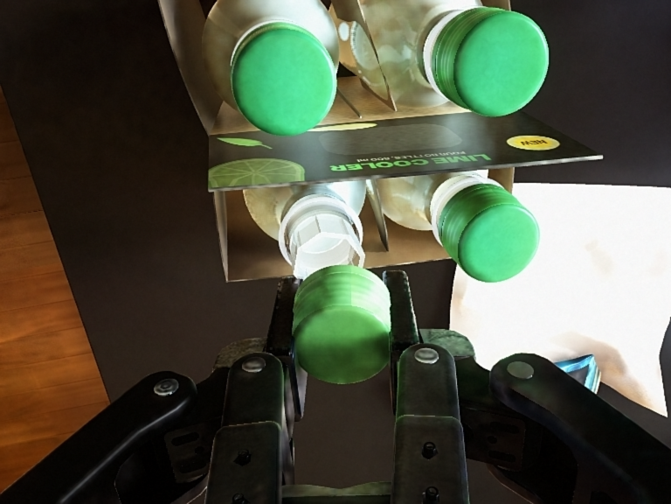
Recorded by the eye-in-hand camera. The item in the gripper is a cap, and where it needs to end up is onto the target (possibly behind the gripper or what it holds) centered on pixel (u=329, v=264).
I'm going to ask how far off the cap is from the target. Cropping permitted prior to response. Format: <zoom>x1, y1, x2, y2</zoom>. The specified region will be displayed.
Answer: <zoom>240, 210, 440, 410</zoom>
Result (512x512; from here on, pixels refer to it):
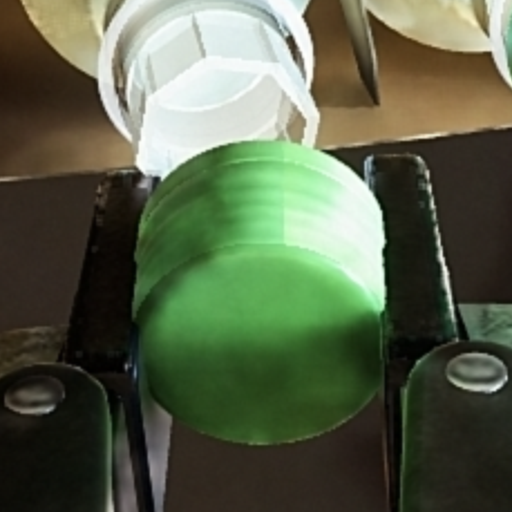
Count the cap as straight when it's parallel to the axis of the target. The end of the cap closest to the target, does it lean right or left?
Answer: It leans right.
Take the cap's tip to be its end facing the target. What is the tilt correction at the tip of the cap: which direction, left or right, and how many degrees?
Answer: Left, 11°
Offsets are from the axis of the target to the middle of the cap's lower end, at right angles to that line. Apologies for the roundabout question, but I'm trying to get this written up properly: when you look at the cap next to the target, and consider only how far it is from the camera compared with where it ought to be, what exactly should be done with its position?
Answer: Move it closer to the camera
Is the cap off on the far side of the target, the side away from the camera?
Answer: Yes
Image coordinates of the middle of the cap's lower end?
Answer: [262, 243]
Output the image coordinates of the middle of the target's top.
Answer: [228, 139]
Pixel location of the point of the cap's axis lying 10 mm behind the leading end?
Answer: [261, 303]
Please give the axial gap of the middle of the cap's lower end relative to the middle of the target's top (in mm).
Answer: 12.2
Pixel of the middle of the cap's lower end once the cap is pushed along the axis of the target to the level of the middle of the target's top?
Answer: [245, 188]
